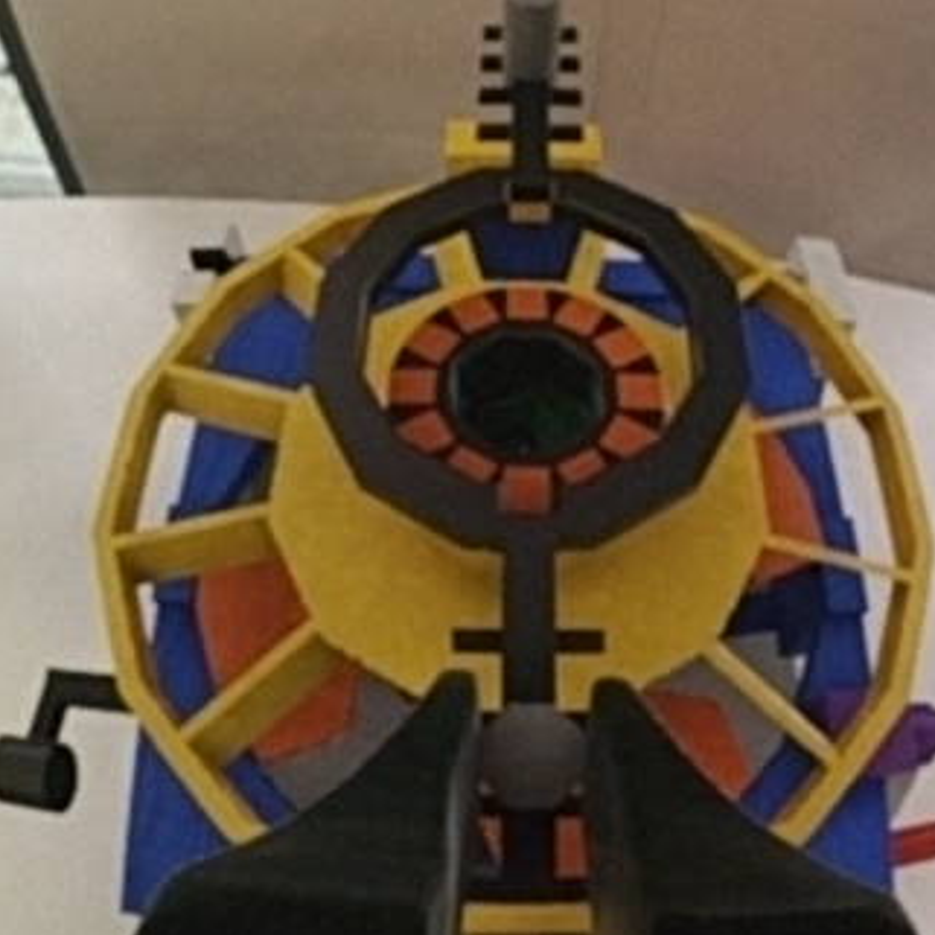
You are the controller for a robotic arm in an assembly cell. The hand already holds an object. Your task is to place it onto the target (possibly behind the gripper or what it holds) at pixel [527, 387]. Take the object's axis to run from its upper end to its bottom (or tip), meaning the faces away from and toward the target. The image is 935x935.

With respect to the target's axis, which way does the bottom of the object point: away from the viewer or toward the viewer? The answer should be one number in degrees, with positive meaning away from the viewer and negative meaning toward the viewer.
7.0
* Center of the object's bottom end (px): [529, 346]
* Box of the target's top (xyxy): [387, 284, 666, 513]
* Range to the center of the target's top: 17.5 cm
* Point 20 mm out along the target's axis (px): [532, 327]
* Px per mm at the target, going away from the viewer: 3.7
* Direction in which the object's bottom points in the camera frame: [-0.02, 0.38, 0.93]
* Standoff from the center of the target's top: 15 mm
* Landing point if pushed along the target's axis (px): [525, 389]
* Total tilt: 7.1°
